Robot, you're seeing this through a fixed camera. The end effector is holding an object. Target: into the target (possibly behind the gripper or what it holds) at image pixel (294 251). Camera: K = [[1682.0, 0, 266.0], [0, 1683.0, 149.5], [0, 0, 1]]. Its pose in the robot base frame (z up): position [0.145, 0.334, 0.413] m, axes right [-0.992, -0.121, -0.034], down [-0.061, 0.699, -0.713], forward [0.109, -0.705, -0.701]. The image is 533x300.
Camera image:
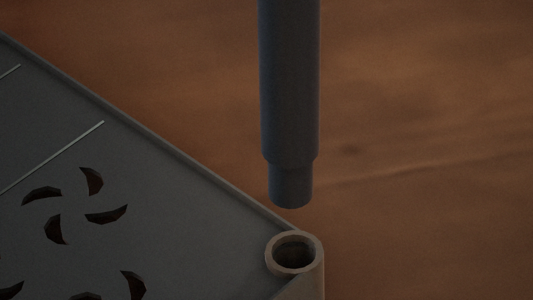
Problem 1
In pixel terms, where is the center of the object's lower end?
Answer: [290, 192]

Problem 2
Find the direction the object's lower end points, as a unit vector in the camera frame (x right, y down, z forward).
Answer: [0.02, 0.69, 0.73]

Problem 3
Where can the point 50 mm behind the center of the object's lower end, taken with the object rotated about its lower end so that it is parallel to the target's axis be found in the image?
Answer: [286, 56]

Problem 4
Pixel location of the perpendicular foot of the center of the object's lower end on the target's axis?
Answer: [292, 202]

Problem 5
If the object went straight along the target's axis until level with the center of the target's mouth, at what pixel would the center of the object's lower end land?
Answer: [292, 241]

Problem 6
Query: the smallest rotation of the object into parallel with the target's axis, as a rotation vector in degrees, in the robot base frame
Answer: [2, 1, 0]

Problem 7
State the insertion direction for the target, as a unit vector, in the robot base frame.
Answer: [0.00, 0.00, -1.00]

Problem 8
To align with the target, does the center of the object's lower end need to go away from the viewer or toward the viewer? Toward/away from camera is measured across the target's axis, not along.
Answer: Toward

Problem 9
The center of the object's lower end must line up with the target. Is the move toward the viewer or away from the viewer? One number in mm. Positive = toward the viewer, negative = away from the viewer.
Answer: 4

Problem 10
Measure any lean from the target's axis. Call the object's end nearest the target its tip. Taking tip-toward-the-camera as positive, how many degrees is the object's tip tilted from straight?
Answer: -2 degrees

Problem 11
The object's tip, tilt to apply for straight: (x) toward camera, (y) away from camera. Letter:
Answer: x

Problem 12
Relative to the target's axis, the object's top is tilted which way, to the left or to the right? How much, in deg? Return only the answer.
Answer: Right, 1 deg

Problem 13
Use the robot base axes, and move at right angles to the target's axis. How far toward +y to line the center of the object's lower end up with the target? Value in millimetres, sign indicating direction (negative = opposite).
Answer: 4

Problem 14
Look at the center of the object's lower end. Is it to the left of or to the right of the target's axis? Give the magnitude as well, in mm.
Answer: 0 mm
